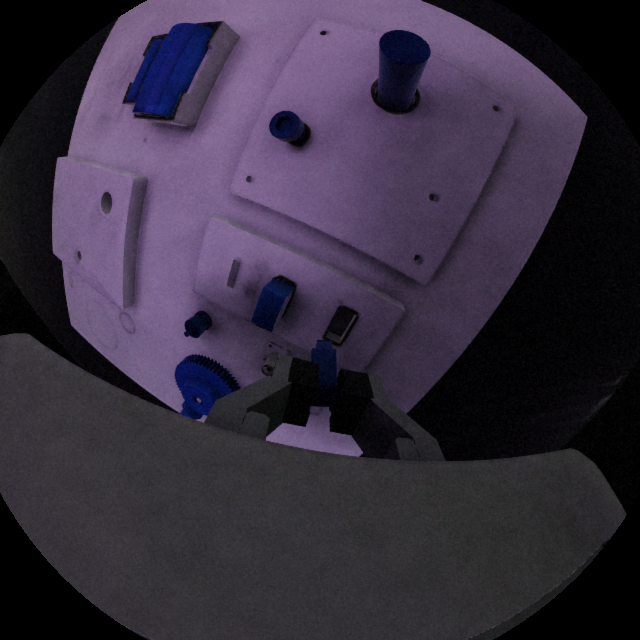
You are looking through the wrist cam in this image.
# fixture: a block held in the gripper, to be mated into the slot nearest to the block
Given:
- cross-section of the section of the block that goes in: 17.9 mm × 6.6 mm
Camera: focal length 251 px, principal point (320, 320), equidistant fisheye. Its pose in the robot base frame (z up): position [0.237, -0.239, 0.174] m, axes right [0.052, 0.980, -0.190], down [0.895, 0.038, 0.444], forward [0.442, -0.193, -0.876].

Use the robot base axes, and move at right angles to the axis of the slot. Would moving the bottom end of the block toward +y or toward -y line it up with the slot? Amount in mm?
+y, 3.5 mm
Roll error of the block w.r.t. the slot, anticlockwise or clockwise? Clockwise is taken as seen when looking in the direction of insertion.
anticlockwise
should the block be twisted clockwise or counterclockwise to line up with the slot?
clockwise
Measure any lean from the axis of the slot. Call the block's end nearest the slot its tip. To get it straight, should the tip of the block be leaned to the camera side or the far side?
Lean it 6° to the camera side.
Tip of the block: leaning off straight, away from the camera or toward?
Away
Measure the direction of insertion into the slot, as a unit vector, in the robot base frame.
[0.00, 0.00, -1.00]
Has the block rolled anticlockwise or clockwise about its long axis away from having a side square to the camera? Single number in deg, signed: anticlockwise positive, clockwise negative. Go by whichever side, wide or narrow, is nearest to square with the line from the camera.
0
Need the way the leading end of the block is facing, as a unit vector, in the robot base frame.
[0.07, -0.17, -0.98]
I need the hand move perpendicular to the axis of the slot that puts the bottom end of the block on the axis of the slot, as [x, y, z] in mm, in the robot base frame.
[0.6, 3.5, 0.0]
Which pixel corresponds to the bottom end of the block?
(324, 358)
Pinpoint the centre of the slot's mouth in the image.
(340, 326)
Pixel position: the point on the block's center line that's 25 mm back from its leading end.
(323, 394)
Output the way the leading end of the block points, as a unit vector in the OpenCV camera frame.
[0.02, -0.38, 0.92]
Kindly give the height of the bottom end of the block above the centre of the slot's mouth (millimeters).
30.2 mm
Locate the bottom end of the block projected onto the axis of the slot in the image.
(332, 359)
